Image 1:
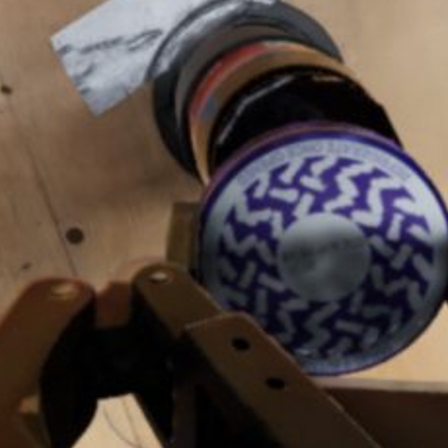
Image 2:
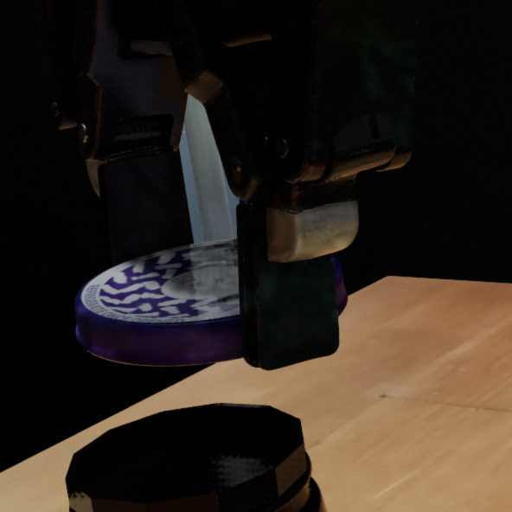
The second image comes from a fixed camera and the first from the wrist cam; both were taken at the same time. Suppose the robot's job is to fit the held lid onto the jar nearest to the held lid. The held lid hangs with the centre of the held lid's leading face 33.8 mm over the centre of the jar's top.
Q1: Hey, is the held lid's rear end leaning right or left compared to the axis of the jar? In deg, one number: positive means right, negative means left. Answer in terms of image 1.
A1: -4
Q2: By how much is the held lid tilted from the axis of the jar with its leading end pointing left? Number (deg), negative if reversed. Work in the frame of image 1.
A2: -4
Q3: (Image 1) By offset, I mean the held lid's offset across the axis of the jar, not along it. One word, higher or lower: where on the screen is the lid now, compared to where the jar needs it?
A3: lower
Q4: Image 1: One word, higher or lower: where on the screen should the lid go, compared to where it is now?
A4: higher
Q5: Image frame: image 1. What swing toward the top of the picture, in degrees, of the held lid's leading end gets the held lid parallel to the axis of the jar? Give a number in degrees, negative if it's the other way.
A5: 1
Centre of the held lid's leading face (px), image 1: (317, 244)
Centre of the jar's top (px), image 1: (310, 171)
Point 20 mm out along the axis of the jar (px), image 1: (327, 191)
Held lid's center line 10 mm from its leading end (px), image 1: (324, 260)
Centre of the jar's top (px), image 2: (186, 447)
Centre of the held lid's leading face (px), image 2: (213, 313)
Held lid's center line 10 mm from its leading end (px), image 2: (208, 275)
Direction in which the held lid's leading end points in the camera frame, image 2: [0.09, 0.97, 0.23]
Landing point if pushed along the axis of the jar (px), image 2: (232, 440)
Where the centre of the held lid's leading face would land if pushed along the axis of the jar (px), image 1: (291, 201)
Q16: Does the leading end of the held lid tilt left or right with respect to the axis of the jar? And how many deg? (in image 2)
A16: 1° left
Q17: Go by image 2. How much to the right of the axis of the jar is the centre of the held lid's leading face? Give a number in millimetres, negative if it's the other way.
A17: 12
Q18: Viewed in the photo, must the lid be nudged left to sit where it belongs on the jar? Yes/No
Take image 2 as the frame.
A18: Yes
